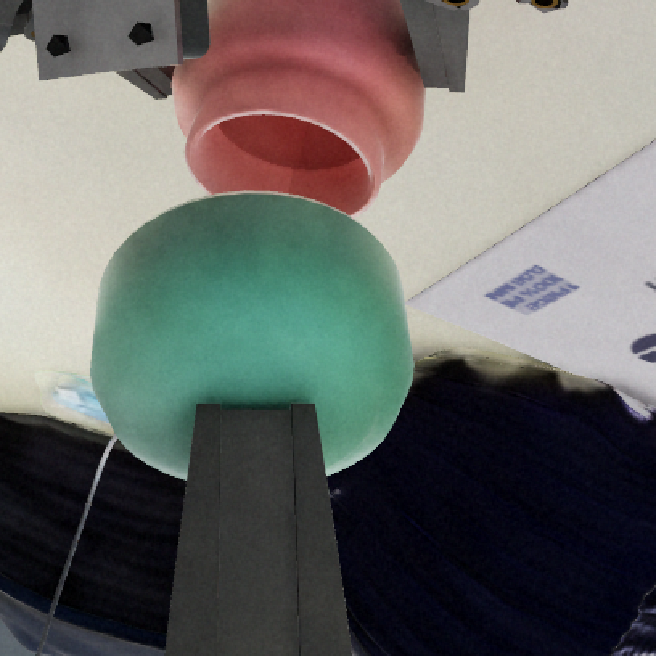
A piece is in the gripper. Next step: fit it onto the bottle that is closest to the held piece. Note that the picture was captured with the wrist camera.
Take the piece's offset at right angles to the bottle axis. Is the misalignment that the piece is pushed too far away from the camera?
No
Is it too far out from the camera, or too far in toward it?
Too far in toward the camera, 8.9 mm.
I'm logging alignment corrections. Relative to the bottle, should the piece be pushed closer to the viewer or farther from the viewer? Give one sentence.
It should be pushed farther from the viewer.
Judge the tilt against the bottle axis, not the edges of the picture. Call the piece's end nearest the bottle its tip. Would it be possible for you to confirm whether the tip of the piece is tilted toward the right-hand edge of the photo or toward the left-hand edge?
It is tilted toward the left-hand edge.
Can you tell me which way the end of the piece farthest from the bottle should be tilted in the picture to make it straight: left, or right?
Left
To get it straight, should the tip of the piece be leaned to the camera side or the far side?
Lean it 19° to the camera side.
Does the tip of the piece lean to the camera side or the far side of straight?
It leans to the far side, by 19°.
